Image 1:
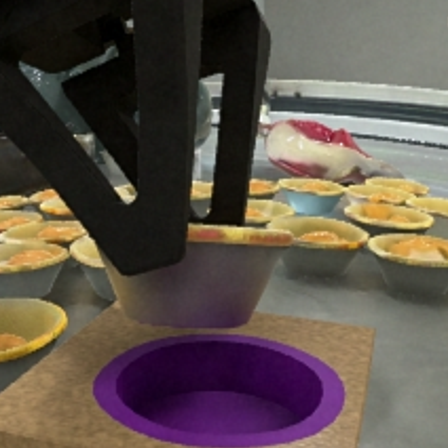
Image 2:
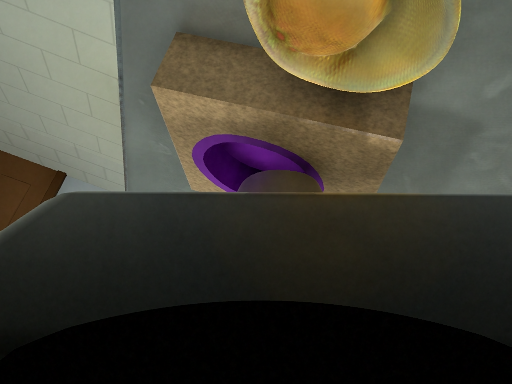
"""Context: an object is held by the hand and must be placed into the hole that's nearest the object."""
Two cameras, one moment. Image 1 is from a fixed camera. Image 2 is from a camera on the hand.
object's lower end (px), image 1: (186, 321)
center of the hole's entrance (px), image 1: (219, 381)
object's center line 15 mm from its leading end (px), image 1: (188, 262)
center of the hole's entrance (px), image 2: (256, 175)
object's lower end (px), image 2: (279, 187)
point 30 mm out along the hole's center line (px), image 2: (235, 238)
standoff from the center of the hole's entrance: 9 mm
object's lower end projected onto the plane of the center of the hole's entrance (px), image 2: (285, 167)
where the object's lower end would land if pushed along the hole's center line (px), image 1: (186, 353)
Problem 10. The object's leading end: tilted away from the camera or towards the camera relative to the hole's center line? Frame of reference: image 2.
away
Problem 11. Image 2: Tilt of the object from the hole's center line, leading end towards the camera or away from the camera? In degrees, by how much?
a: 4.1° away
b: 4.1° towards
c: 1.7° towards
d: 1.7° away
a
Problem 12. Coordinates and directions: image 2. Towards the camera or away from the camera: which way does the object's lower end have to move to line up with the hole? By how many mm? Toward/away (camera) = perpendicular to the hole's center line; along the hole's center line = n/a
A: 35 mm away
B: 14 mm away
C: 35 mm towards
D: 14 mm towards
B
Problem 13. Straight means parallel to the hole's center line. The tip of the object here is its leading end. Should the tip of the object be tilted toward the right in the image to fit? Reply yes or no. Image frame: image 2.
yes
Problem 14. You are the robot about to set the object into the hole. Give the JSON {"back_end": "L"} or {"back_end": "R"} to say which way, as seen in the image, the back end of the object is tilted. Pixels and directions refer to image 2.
{"back_end": "R"}
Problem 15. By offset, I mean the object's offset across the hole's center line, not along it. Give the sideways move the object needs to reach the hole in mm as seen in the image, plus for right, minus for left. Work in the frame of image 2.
-11 mm
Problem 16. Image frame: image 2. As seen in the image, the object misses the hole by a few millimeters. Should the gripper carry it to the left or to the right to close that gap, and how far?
To the left, 11 mm
